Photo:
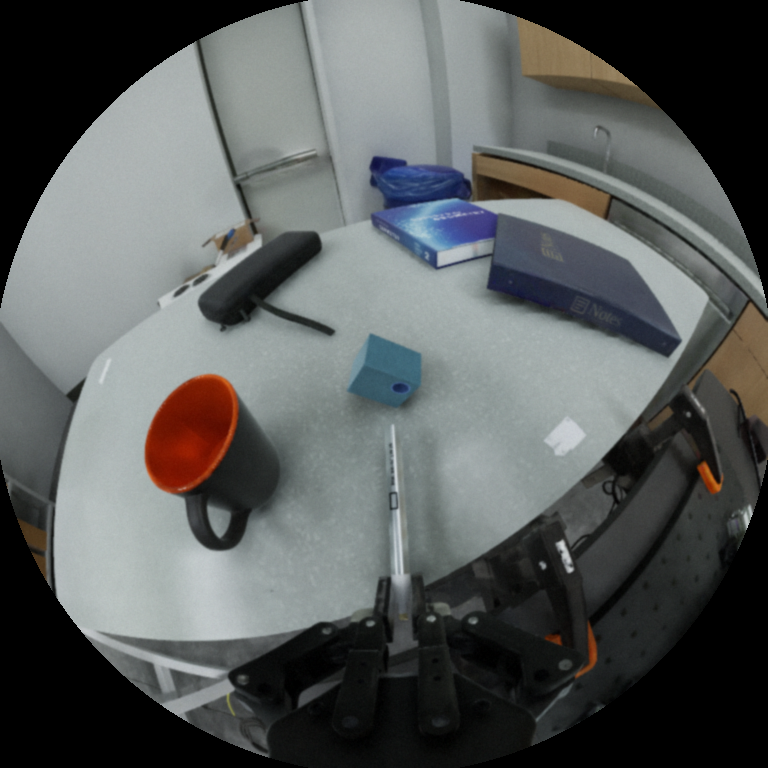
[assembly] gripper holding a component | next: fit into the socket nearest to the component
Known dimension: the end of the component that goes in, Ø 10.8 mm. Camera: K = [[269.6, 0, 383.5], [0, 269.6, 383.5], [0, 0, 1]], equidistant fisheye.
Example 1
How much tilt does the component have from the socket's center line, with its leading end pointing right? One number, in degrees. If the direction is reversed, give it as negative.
-8

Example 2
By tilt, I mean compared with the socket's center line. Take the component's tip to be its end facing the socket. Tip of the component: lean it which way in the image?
Right

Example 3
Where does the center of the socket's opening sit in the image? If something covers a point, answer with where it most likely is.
(400, 388)

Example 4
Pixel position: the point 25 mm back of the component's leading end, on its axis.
(394, 460)

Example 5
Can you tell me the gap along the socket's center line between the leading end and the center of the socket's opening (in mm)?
33.0

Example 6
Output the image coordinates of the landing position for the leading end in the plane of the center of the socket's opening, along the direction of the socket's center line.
(395, 388)

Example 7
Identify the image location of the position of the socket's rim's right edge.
(408, 388)

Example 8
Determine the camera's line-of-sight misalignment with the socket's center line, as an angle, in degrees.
55

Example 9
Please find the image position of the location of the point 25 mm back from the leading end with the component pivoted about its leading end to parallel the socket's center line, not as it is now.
(389, 460)

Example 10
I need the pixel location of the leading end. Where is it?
(392, 426)

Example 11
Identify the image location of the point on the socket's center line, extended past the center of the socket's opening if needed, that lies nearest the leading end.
(397, 426)

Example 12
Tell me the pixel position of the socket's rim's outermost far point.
(400, 392)

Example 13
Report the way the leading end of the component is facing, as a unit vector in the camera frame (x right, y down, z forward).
[-0.04, -0.81, 0.59]
